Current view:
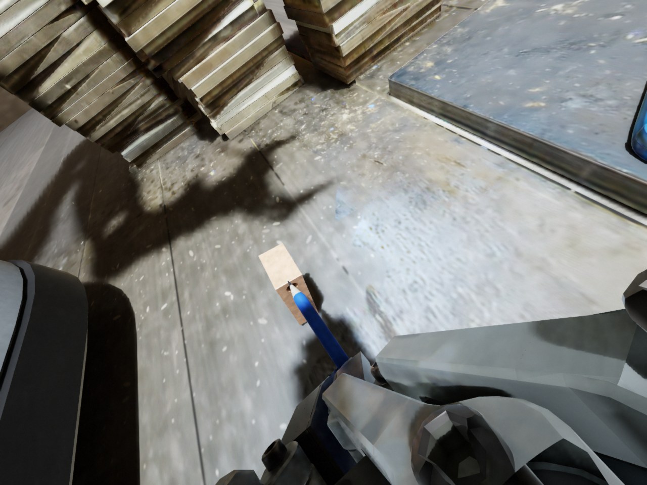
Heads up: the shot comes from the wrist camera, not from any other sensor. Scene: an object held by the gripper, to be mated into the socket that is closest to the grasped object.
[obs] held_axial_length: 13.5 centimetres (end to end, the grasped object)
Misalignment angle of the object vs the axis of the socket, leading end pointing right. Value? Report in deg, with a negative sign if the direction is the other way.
-4.1
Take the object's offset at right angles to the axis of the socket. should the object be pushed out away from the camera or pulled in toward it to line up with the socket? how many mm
pushed out away from the camera, 10 mm
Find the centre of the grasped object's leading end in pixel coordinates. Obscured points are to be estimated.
[288, 281]
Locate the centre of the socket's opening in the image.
[292, 287]
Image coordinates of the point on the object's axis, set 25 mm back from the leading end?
[309, 312]
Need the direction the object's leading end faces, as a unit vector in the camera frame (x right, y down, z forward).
[-0.57, -0.63, 0.53]
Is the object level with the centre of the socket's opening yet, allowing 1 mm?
Yes
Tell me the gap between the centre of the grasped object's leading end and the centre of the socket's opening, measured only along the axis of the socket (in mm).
0
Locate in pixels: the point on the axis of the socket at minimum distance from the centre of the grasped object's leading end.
[292, 287]
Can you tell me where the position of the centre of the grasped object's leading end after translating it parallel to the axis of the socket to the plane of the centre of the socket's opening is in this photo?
[287, 280]
